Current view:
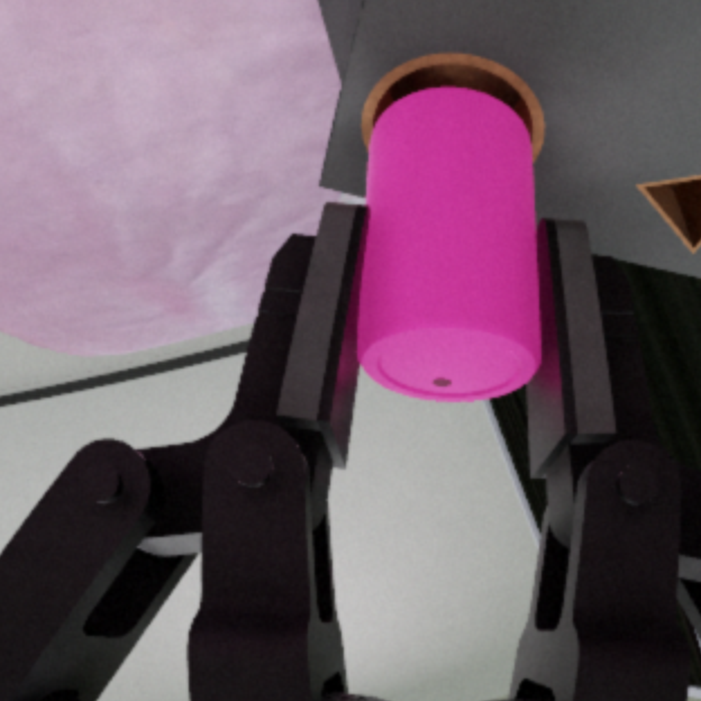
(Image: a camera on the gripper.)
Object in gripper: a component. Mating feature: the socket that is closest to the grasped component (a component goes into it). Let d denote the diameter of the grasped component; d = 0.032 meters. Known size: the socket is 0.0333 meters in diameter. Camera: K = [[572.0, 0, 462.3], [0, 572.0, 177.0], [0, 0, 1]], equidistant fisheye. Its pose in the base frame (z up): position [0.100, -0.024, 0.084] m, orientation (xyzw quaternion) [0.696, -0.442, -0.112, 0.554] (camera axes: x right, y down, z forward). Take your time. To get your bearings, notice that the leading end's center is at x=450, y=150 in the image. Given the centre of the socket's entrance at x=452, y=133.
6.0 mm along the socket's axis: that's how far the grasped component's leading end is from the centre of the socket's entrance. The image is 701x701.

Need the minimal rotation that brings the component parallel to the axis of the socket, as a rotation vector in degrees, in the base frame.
[-3, 3, -2]
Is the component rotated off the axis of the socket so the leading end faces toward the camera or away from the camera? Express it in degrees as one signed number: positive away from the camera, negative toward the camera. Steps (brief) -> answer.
If it were straight, the component would be seen about 38° from end-on
It's seen about 43° from end-on
Its tail end leans 43 - 38 = 5° away from the camera, so its leading end points toward the camera
So: -5
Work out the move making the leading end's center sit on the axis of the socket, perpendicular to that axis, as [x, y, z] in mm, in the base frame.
[0.1, -0.2, 0.1]
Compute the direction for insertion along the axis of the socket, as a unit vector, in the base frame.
[-0.16, -0.52, -0.84]
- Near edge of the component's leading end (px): x=454, y=85
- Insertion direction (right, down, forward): [0.02, -0.65, 0.76]
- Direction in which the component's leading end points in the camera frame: [0.01, -0.71, 0.70]
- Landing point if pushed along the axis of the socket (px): x=451, y=133
